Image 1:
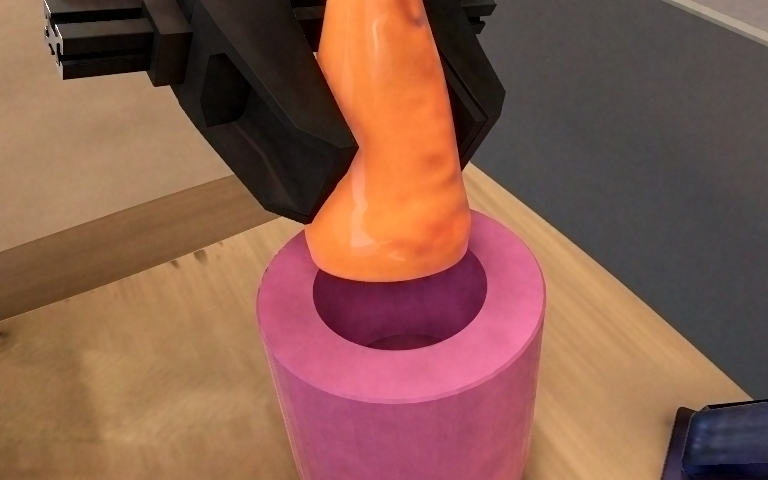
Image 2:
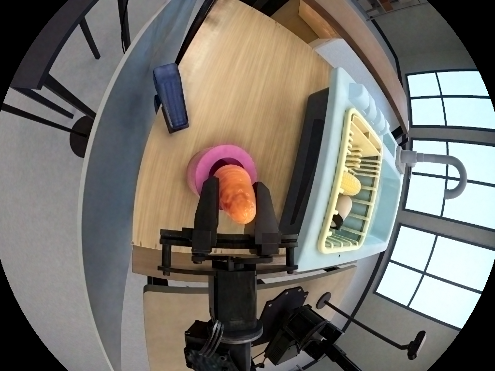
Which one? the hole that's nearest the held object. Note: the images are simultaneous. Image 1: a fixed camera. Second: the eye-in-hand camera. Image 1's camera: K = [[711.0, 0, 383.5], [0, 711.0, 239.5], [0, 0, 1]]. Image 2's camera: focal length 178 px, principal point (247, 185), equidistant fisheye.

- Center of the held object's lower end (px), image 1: (389, 254)
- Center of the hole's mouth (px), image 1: (399, 283)
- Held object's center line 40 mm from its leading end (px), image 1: (377, 52)
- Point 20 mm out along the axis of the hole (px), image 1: (393, 206)
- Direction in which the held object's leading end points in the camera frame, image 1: [0.06, 0.93, 0.36]
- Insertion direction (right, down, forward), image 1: [0.07, 0.76, 0.64]
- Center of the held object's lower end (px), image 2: (230, 181)
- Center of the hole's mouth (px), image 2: (228, 177)
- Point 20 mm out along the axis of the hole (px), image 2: (237, 180)
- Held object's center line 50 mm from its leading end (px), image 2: (242, 210)
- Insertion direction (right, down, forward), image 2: [-0.47, -0.13, 0.87]
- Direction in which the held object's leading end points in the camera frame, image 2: [-0.24, -0.37, 0.90]
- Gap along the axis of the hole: 5.9 mm
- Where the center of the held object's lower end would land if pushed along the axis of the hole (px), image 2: (227, 181)
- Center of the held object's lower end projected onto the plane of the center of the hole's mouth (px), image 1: (391, 275)
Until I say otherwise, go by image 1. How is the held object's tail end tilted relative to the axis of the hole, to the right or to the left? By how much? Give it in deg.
Right, 1°
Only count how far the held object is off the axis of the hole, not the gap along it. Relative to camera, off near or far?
Far
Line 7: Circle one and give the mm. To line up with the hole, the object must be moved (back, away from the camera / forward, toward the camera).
Forward, toward the camera, 2.6 mm
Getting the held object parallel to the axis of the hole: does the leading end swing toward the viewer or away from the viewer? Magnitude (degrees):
Away, 19°
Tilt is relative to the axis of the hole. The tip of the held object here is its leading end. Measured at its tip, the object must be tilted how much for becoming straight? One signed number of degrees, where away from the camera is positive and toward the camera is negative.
+19°
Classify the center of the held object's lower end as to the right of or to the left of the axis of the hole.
Left
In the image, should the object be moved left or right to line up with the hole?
Right
